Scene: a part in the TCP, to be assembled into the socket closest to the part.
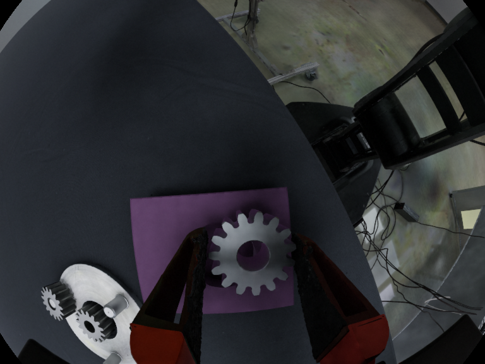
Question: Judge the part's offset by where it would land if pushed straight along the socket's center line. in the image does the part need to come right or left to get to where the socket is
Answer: left
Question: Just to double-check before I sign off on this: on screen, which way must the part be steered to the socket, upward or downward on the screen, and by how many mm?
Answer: Downward, 11.3 mm
